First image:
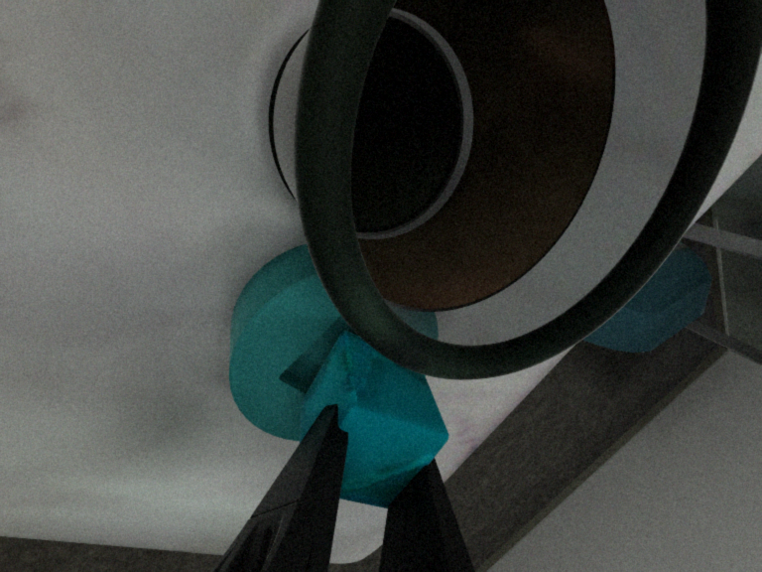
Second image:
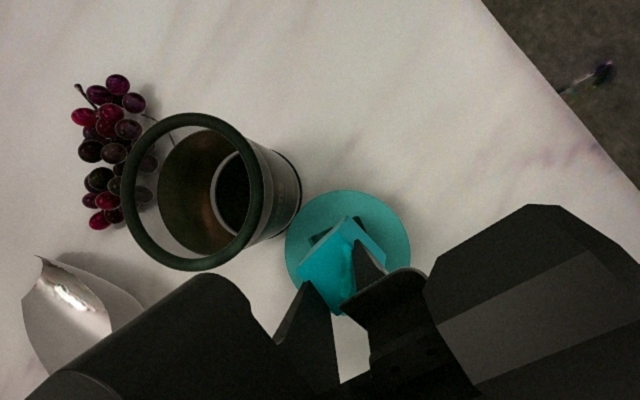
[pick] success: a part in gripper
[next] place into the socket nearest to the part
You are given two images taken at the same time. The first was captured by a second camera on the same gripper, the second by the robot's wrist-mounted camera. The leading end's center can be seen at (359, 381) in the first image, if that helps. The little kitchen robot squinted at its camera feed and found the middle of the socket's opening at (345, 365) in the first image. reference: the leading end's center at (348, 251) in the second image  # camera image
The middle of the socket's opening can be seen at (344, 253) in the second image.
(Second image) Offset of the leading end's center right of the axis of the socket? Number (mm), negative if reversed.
+3.4
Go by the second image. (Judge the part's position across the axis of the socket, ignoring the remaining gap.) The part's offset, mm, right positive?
3.4 mm
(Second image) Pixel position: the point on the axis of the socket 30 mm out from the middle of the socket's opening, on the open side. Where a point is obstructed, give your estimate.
(339, 262)
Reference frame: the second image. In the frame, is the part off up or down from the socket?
up
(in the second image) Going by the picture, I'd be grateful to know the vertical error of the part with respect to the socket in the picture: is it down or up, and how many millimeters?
Up, 3.0 mm
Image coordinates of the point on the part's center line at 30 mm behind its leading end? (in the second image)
(337, 267)
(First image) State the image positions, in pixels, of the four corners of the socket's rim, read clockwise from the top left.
(274, 376), (350, 306), (406, 355), (341, 414)
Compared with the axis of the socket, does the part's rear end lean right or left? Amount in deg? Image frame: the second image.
Left, 7°
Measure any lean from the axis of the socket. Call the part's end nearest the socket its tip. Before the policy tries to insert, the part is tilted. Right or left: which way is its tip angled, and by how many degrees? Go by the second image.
Right, 7 degrees
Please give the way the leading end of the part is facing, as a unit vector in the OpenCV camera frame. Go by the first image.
[-0.20, -0.39, 0.90]
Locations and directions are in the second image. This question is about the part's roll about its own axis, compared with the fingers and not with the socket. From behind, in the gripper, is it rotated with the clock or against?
against
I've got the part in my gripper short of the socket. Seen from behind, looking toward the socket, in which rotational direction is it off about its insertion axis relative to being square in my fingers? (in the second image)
Counter-clockwise
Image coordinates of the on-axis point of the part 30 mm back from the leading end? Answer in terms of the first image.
(372, 437)
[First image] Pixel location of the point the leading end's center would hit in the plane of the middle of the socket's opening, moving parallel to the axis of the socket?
(353, 367)
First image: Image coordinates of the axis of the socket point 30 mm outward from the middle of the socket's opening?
(367, 417)
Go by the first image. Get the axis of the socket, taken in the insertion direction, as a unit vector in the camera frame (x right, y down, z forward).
[-0.36, -0.44, 0.82]
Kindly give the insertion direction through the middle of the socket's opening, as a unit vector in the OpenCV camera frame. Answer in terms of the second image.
[0.20, -0.01, 0.98]
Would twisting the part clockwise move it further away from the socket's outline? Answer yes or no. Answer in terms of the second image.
No
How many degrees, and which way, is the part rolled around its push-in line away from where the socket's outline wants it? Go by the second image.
18° counterclockwise.
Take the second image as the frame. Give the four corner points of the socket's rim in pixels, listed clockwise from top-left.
(307, 238), (358, 214), (384, 268), (331, 290)
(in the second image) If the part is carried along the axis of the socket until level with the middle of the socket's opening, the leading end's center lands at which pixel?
(349, 249)
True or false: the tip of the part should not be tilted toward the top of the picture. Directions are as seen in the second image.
True
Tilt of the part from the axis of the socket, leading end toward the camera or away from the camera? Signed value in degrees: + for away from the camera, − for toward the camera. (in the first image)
+7
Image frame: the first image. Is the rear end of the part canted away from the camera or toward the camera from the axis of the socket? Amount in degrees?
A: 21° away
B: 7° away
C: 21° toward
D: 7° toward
D
